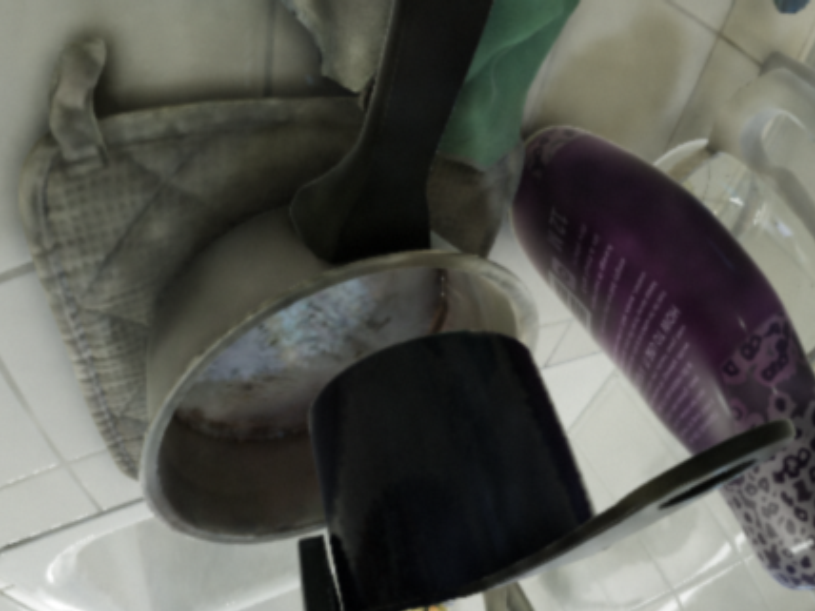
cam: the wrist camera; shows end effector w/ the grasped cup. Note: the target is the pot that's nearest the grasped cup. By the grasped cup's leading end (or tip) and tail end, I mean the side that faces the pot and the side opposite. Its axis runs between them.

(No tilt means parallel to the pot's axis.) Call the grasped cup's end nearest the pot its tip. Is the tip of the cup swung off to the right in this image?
Yes.

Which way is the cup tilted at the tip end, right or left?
Right

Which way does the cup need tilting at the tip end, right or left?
Left

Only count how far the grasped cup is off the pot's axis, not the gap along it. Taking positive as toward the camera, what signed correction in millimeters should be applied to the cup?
-33.5 mm

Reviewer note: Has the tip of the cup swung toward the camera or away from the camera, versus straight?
The tip has swung 6.1° toward the camera.

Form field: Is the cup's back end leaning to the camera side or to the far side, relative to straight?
The back end leans 6.1° to the far side.

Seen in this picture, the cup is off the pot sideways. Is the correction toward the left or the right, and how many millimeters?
Toward the left, 25.1 mm

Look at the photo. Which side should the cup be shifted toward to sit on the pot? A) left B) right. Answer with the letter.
A
